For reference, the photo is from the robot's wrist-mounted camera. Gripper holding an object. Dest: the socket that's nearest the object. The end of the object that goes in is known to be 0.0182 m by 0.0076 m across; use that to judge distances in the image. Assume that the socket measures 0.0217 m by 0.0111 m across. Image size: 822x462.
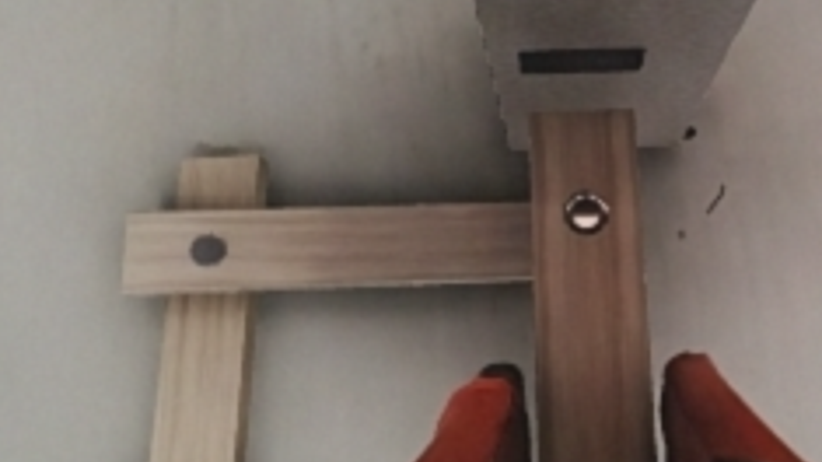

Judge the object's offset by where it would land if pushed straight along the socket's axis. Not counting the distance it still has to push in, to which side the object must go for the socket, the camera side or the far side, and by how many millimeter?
To the camera side, 3 mm.
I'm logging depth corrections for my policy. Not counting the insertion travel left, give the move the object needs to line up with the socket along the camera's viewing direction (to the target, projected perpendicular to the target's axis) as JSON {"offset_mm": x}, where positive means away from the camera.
{"offset_mm": -3}
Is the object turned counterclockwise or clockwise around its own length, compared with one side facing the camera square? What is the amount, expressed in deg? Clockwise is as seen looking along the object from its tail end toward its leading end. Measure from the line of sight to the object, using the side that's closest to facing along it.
clockwise, 2 degrees
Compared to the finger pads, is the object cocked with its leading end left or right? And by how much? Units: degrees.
0 degrees
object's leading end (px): [580, 117]
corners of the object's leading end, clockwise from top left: [528, 111], [634, 107], [630, 122], [530, 125]
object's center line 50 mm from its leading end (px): [595, 416]
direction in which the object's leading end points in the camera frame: [-0.04, -0.96, 0.27]
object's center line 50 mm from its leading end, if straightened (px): [592, 415]
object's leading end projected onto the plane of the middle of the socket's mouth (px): [579, 68]
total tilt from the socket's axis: 2 degrees
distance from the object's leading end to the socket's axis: 3 mm
